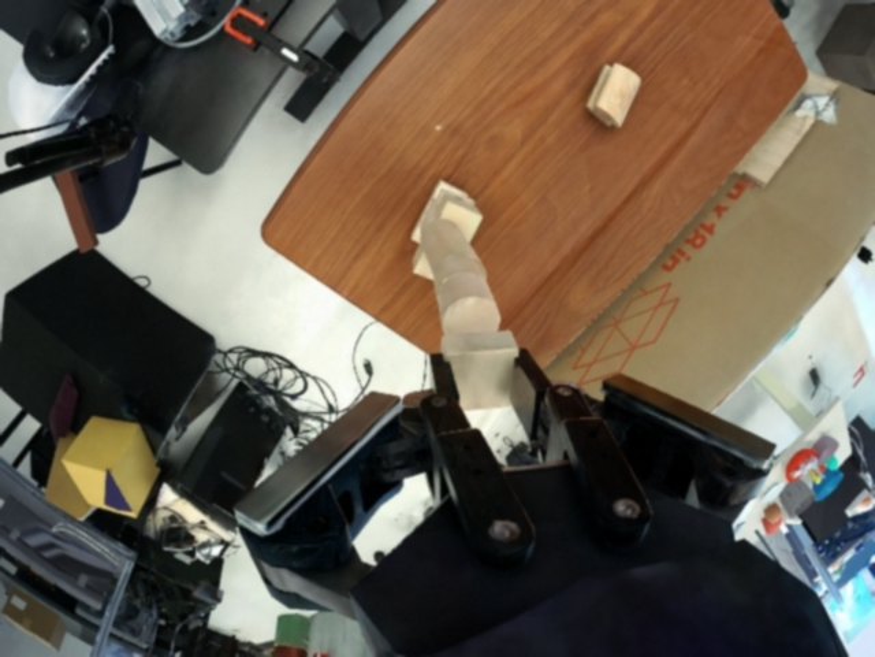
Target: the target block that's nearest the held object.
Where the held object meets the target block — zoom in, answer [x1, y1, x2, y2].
[390, 280, 540, 430]
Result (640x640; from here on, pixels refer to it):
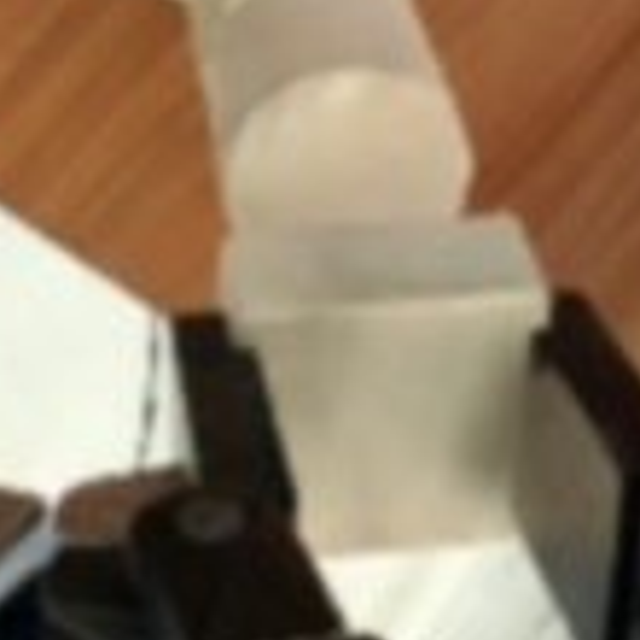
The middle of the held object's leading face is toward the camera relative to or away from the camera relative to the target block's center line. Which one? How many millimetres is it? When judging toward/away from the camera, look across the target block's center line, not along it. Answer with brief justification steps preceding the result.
Leading end at [363, 347], target block at [347, 182]
Gap along the axis ≈ 28.6 mm
Pushed straight on, it lands at [327, 205]
Its miss has a component of 17.4 px away from the camera
Scale that way ≈ 7.65 px/mm
Offset = 17.4 / 7.65 = 2.3 mm
So: 2.3 mm away
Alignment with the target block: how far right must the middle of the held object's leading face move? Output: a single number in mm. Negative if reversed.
2.9
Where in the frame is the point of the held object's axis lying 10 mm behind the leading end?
[379, 407]
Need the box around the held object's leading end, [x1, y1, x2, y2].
[215, 209, 515, 474]
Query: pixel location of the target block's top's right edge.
[470, 148]
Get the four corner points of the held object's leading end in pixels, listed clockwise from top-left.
[215, 229], [515, 209], [494, 451], [220, 474]
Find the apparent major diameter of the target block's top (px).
253
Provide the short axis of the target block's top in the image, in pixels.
219
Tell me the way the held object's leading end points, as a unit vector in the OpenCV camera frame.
[-0.09, -0.51, 0.86]
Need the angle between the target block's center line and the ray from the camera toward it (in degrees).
30
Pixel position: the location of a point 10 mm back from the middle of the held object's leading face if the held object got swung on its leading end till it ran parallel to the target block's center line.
[377, 406]
